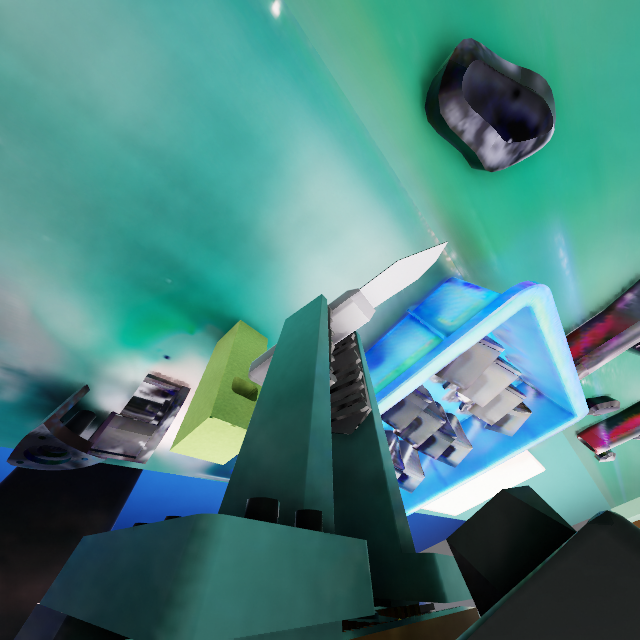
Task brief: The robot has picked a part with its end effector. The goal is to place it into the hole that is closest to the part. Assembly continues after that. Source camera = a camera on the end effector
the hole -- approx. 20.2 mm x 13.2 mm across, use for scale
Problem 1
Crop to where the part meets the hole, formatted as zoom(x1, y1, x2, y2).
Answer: zoom(180, 340, 280, 440)
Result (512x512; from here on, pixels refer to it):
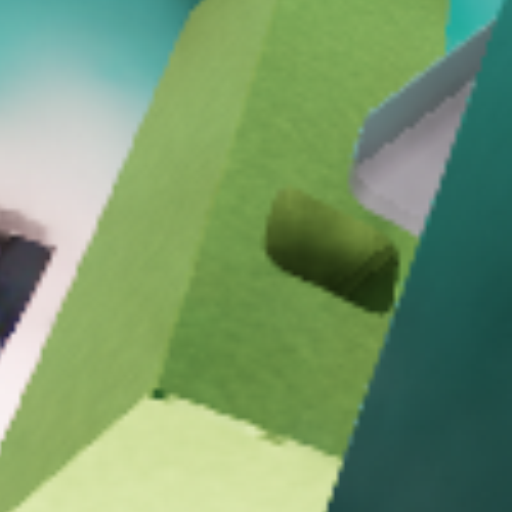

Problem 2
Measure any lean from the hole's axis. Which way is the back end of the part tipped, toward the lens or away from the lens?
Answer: Toward the lens

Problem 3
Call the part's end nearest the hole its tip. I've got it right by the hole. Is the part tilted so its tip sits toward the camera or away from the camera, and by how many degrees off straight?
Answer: Tip away from the camera, 4°

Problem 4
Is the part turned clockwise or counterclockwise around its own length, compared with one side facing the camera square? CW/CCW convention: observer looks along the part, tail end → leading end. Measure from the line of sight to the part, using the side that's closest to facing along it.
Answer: Counterclockwise

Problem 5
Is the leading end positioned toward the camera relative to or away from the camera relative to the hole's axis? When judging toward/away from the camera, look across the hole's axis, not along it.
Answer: Toward
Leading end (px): (399, 194)
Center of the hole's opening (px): (335, 250)
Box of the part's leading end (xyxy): [341, 140, 452, 248]
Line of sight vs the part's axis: 50 degrees
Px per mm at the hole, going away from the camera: 5.5
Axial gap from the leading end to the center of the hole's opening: 21.5 mm
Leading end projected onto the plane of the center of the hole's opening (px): (277, 298)
